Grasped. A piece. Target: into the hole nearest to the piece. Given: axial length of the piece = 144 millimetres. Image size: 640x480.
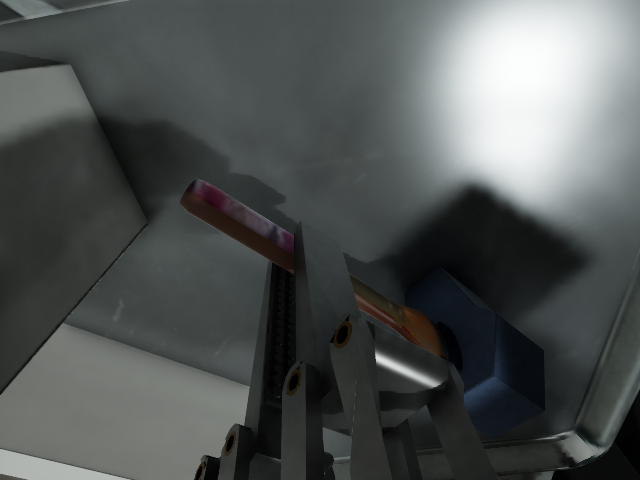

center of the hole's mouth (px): [447, 347]
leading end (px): [443, 345]
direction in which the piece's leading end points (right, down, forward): [0.81, 0.51, 0.28]
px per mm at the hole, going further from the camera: 1.5
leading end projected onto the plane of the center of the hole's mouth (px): [446, 347]

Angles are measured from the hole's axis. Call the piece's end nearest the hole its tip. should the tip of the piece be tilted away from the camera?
yes

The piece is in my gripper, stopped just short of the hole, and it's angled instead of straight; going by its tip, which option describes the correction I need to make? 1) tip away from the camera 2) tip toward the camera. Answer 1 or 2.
1

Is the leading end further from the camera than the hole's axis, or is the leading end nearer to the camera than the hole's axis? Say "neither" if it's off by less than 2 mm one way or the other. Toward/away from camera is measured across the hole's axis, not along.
neither

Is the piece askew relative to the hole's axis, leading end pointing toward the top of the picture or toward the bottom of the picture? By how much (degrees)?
2° up
